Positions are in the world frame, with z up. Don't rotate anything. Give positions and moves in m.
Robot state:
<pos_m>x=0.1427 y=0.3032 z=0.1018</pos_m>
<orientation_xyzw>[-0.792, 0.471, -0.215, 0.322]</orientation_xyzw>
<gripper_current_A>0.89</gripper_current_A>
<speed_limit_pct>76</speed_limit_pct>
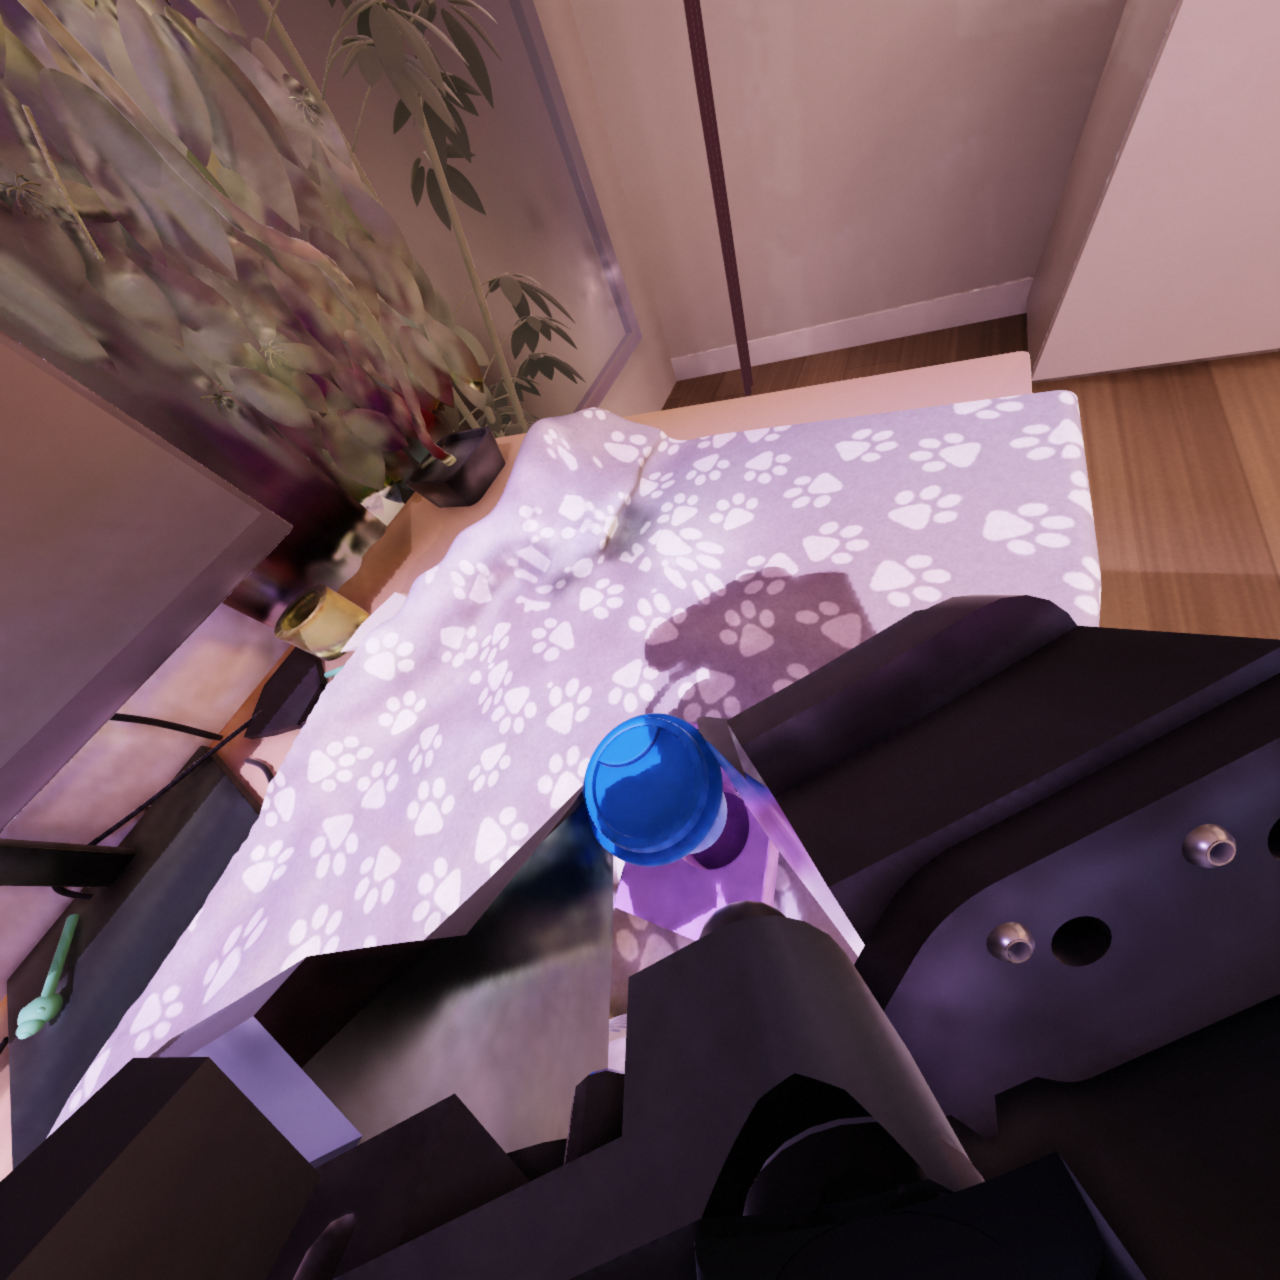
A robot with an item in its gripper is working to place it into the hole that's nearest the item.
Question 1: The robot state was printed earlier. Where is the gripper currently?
x=0.1427 y=0.3032 z=0.1018
